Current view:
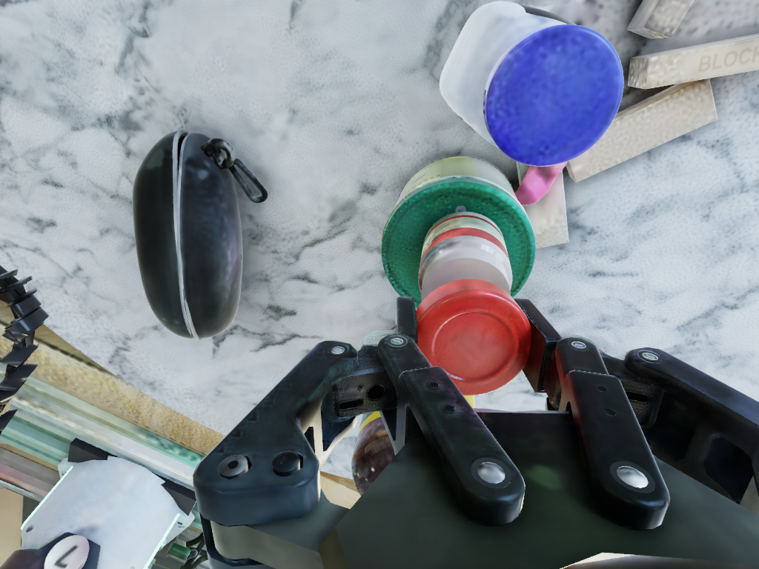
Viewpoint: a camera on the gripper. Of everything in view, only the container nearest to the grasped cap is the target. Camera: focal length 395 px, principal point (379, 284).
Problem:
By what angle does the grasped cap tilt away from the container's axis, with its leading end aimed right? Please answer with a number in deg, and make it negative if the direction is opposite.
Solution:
-9
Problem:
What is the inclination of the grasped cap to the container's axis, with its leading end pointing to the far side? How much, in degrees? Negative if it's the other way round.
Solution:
9
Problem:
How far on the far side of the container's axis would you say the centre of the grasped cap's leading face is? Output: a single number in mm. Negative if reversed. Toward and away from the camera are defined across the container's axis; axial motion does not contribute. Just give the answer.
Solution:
-0.3
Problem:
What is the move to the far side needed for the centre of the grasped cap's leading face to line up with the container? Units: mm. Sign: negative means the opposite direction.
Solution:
0.3
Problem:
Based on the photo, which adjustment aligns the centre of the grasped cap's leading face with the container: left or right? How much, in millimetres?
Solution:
Right, 0.1 mm
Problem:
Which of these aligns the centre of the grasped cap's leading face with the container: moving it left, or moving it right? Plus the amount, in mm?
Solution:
Right, 0.1 mm
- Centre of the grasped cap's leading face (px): (466, 330)
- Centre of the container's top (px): (464, 296)
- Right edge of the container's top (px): (510, 295)
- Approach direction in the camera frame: [0.16, -0.50, 0.85]
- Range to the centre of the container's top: 18.4 cm
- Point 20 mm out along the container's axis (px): (465, 322)
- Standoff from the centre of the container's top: 25.8 mm
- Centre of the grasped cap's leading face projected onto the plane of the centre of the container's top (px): (464, 296)
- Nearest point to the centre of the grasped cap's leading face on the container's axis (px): (466, 330)
